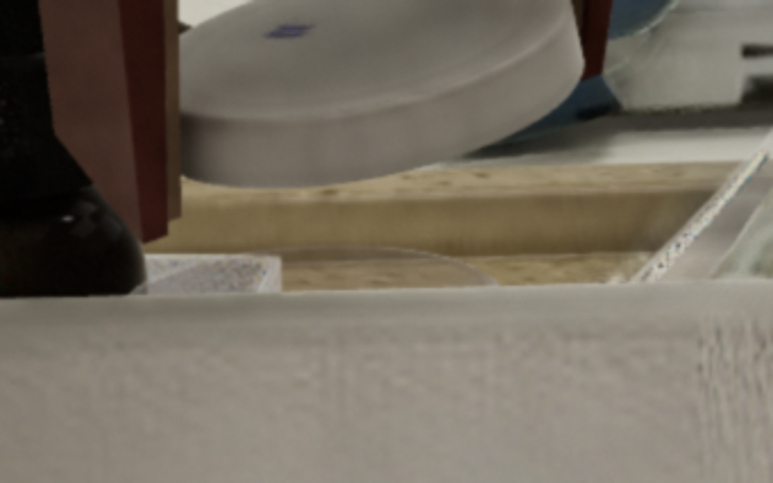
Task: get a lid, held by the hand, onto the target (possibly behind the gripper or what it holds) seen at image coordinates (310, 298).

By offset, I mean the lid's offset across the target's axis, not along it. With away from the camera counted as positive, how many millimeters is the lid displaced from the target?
-16.6 mm
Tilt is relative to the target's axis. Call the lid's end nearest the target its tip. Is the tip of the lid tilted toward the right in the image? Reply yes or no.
yes
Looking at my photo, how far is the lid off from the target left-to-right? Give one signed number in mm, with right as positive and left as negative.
+8.3 mm
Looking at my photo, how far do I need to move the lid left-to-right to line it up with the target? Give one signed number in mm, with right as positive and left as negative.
-8.3 mm
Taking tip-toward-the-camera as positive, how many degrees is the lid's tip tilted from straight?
-5 degrees
